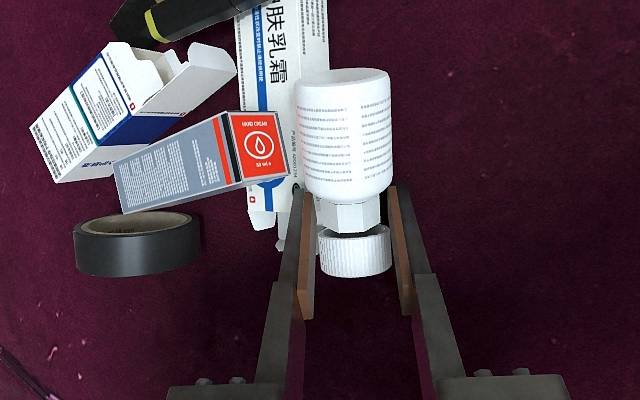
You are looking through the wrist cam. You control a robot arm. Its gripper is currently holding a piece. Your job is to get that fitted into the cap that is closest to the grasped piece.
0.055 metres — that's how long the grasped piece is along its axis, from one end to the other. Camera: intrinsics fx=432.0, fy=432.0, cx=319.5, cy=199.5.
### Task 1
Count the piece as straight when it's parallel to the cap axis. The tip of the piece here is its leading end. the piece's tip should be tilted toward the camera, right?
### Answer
yes

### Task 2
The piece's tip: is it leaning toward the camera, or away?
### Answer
away

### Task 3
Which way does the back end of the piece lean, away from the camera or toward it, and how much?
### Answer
Toward the camera, 17.1 degrees.

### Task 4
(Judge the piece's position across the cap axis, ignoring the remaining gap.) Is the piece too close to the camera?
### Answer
Yes.
